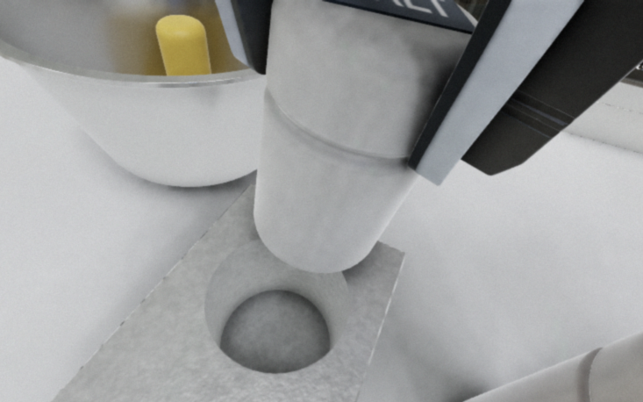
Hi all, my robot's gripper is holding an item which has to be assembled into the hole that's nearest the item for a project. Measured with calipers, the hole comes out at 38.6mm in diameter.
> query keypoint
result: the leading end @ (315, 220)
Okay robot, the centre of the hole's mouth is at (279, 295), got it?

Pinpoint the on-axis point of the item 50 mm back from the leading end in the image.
(372, 60)
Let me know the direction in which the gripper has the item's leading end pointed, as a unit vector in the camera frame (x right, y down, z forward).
[-0.21, 0.60, 0.77]
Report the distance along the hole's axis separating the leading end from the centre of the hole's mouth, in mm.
6 mm
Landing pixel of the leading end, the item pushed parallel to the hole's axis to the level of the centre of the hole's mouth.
(313, 232)
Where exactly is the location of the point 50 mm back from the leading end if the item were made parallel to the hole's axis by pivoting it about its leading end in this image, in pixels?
(347, 51)
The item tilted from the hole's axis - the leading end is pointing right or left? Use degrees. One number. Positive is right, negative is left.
-5
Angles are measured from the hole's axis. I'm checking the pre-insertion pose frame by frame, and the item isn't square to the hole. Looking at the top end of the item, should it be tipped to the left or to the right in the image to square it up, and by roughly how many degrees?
To the left, about 5°
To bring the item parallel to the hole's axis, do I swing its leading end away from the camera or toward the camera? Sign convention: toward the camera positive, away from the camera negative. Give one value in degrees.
+1
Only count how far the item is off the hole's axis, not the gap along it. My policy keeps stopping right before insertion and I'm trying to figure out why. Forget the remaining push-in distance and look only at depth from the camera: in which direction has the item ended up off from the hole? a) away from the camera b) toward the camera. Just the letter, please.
a
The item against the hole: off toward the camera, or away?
away
